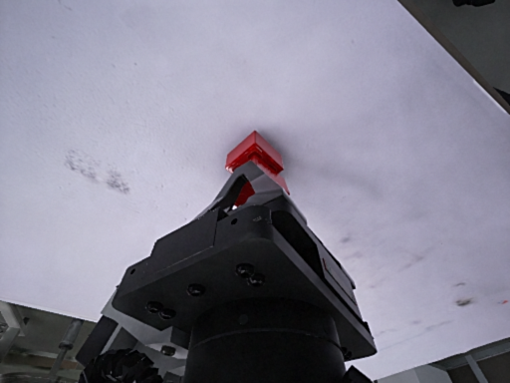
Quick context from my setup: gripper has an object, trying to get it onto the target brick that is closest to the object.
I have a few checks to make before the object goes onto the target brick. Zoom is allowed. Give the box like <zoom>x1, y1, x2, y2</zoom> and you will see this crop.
<zoom>200, 120, 320, 240</zoom>
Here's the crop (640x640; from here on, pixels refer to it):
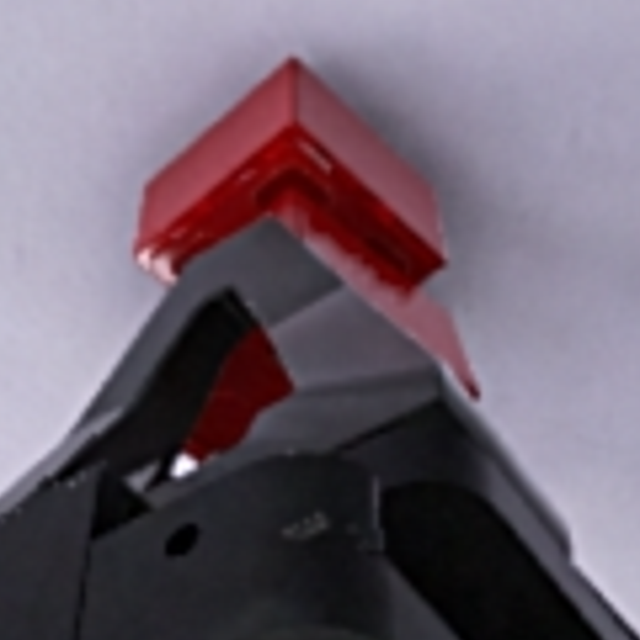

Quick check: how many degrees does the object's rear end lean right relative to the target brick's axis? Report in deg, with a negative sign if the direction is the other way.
6

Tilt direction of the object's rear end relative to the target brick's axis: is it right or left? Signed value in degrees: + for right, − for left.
6

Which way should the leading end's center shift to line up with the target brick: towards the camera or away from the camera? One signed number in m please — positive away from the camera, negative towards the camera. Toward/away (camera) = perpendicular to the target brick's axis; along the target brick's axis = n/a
-0.007

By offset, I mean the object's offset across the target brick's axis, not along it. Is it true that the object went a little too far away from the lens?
Yes

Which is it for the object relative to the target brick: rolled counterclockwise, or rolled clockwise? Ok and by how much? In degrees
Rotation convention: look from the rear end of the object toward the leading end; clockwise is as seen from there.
3° counterclockwise

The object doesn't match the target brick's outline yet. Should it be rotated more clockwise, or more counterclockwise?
It should be rotated more clockwise.

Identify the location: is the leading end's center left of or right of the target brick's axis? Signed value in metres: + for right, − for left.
0.001

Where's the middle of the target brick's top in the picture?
[290, 268]

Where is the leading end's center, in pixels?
[295, 328]

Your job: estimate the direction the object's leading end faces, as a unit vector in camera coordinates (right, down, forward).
[-0.10, -0.58, 0.81]

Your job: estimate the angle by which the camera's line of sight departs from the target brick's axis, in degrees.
34

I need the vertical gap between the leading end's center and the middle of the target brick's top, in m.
0.005

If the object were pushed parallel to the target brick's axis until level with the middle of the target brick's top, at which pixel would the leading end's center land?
[295, 308]
